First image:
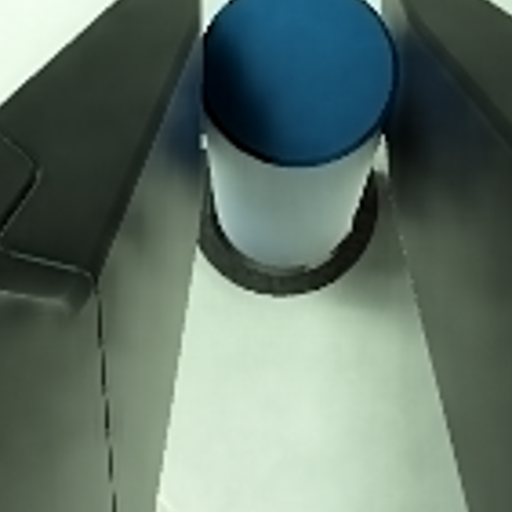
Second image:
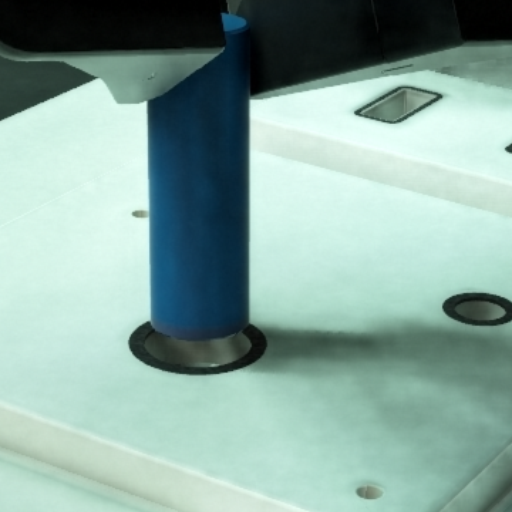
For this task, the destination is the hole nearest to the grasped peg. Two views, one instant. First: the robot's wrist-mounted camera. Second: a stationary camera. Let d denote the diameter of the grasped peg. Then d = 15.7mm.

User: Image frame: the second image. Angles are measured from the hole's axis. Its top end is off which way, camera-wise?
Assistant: Away from the camera.

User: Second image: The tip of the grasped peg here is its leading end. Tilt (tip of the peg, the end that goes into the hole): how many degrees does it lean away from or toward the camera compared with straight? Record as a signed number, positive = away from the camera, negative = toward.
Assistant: -5°

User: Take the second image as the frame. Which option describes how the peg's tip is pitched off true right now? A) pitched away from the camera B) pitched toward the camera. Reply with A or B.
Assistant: B
